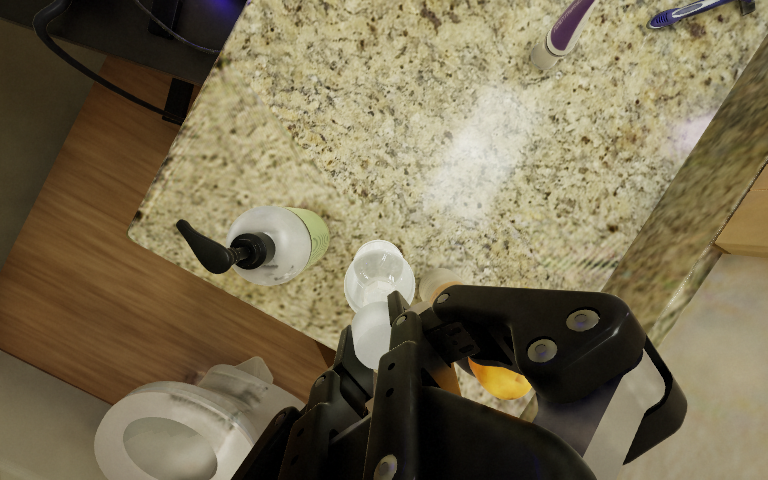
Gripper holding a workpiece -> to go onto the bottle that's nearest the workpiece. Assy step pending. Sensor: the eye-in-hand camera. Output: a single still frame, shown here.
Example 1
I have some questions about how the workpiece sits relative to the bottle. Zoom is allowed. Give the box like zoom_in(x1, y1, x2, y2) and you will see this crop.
zoom_in(330, 260, 440, 370)
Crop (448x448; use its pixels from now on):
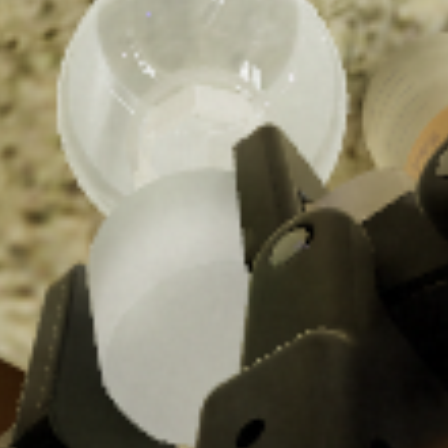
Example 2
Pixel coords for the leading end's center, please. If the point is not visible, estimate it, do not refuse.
(196,260)
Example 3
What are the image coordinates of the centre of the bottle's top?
(206,176)
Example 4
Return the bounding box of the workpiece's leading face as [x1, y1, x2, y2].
[87, 167, 301, 347]
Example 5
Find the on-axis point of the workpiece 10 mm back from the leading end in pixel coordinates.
(209,310)
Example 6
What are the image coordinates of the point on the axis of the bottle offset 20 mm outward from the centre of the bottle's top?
(208,220)
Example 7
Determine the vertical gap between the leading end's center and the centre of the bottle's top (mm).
33.7
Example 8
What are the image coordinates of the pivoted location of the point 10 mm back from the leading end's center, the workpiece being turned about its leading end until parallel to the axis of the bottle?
(196,291)
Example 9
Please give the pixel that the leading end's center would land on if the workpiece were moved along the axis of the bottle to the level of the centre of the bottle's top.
(194,179)
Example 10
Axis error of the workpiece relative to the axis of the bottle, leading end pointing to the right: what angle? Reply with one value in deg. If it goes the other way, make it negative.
-8
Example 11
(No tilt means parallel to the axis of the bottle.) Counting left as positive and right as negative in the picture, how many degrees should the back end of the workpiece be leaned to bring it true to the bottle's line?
8°
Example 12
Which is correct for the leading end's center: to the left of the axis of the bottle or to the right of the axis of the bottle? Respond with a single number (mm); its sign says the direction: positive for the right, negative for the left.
-2.0
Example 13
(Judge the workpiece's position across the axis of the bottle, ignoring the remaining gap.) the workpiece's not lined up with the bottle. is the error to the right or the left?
to the left
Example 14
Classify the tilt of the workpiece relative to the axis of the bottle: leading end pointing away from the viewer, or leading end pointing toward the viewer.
toward
